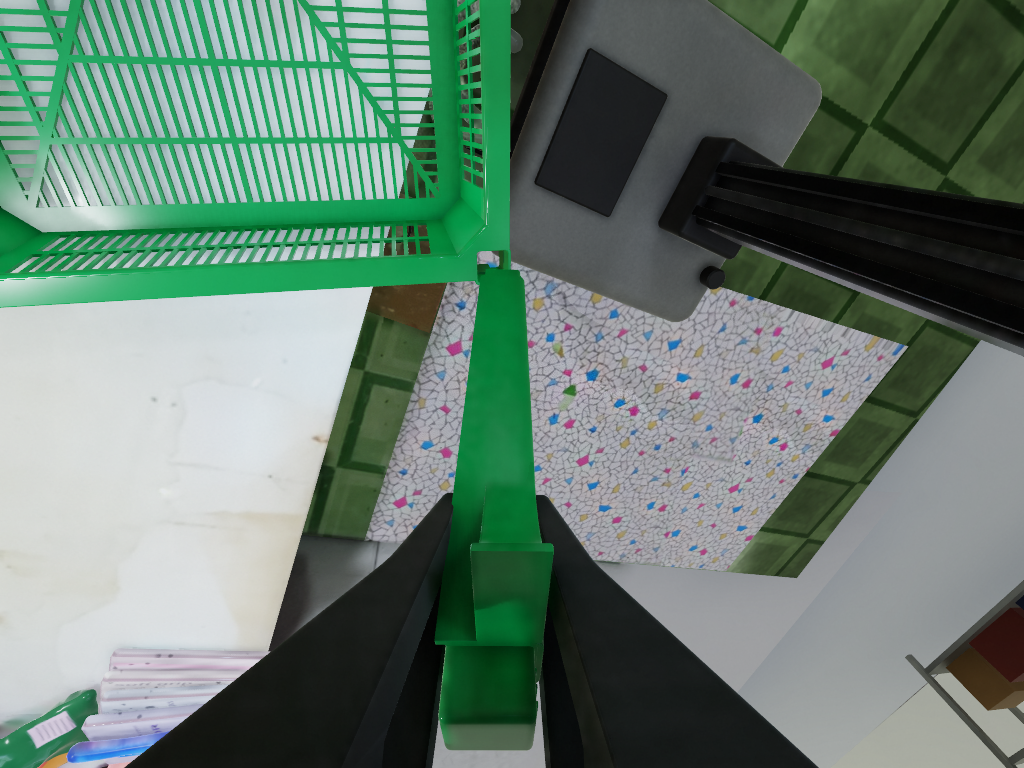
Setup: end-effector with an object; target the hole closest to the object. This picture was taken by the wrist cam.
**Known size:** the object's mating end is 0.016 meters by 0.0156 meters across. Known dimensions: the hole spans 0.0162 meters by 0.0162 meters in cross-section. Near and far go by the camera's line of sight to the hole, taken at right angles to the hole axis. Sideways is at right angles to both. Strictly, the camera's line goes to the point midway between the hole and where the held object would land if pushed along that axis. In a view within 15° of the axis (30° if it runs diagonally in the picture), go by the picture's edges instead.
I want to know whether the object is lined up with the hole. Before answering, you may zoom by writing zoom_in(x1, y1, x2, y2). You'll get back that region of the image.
zoom_in(450, 240, 580, 370)
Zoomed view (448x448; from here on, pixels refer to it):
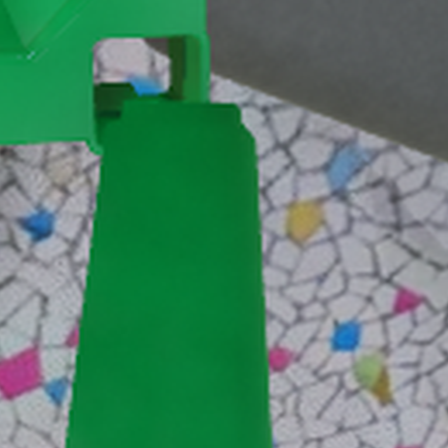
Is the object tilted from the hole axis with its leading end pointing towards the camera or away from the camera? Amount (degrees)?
0°
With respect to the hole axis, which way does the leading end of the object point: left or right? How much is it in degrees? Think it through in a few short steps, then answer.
Leading end at (182, 155)
50 mm back along its center line: (176, 354)
If it were straight, that would be at (267, 303)
The difference has a component of 105.3 px left
At about 9.22 px/mm, that's 105.3 / 9.22 = 11.4 mm
Its rear end leans asin(11.4 / 50) = 13° that way, so its leading end points right
Answer: Right, 13°
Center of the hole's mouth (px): (147, 91)
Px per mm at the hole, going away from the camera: 6.5
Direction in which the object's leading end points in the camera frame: [0.00, -0.61, 0.80]
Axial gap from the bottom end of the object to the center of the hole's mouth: 27.4 mm
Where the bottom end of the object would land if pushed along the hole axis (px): (148, 97)
